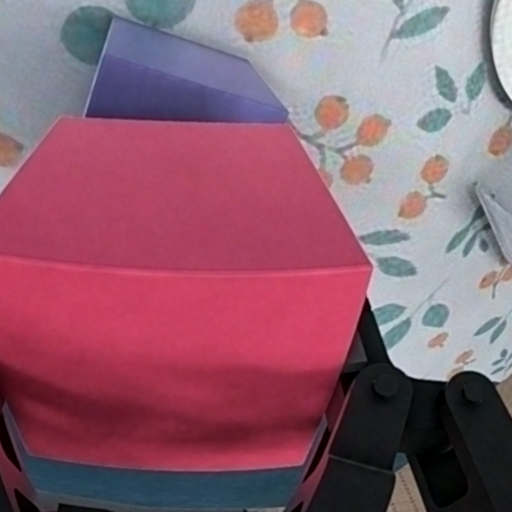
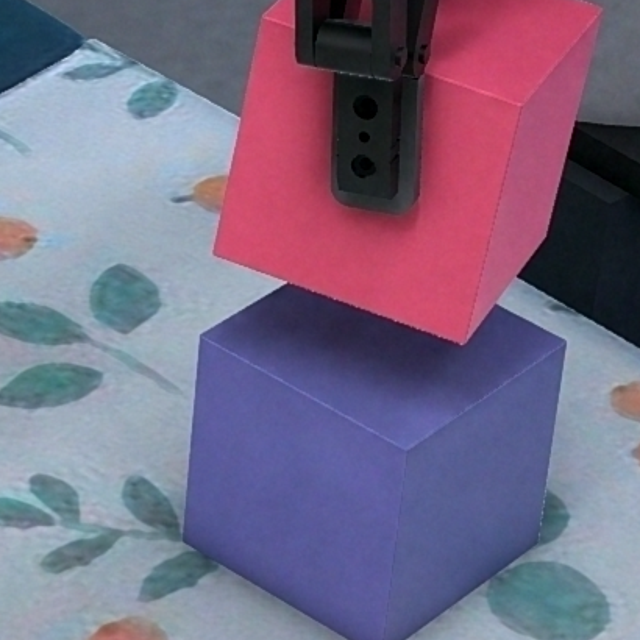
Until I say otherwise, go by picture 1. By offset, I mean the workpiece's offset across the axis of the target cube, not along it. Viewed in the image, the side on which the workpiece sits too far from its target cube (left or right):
Left
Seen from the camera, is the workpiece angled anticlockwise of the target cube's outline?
Yes
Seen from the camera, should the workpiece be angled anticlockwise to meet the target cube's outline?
No
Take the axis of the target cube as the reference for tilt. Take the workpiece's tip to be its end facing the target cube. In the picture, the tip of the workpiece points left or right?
right
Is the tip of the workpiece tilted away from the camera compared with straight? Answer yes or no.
yes
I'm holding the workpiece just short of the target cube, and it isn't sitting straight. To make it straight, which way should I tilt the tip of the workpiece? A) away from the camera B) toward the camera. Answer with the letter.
B
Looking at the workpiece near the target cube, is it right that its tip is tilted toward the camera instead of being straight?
No
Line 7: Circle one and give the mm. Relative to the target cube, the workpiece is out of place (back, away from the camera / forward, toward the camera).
Back, away from the camera, 3.8 mm
